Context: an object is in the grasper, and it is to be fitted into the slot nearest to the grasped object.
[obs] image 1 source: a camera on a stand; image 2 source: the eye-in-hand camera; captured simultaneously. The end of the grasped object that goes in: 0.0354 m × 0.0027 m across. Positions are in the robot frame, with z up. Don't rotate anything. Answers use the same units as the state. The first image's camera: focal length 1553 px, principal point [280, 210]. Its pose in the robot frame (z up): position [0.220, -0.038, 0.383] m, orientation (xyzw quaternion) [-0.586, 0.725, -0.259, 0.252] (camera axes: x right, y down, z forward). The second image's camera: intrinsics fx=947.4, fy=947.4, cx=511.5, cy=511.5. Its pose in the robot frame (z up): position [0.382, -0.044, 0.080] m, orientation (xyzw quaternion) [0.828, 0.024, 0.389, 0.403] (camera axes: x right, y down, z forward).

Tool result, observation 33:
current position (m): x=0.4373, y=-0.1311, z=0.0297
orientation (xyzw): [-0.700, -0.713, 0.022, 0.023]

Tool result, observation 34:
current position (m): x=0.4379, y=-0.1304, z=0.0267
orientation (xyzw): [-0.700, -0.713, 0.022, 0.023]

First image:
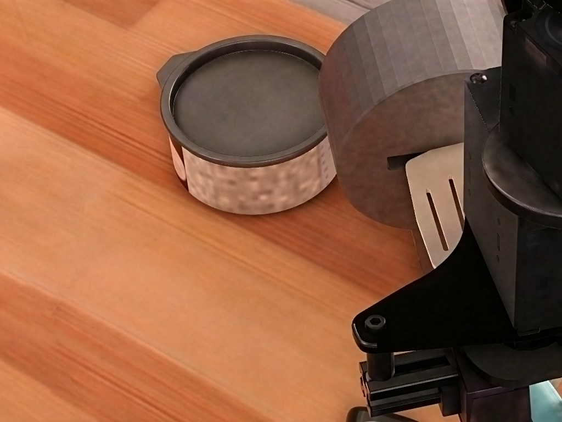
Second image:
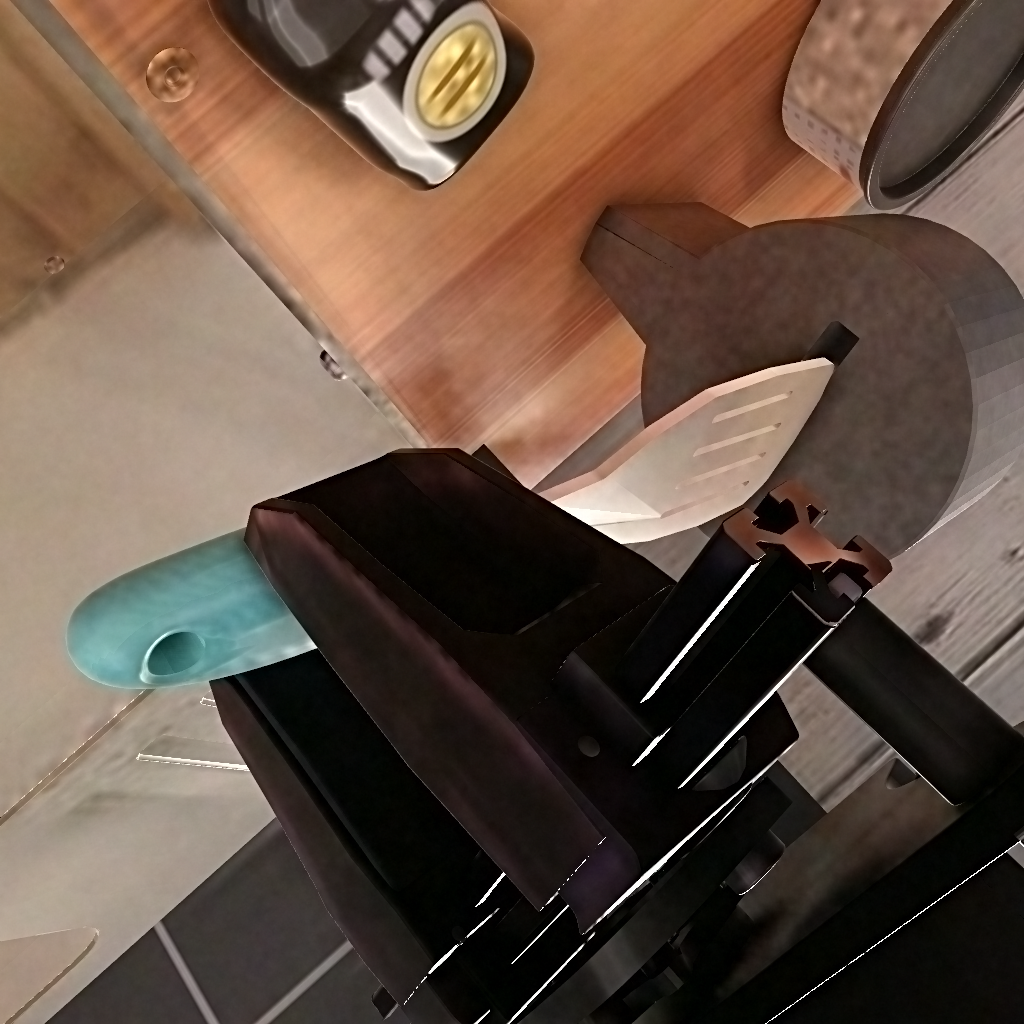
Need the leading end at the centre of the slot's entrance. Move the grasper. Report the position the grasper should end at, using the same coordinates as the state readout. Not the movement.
x=0.4385, y=-0.1283, z=0.0224

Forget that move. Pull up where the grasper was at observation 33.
x=0.4373, y=-0.1311, z=0.0297

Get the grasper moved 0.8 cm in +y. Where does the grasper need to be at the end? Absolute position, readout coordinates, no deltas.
x=0.4379, y=-0.1224, z=0.0267
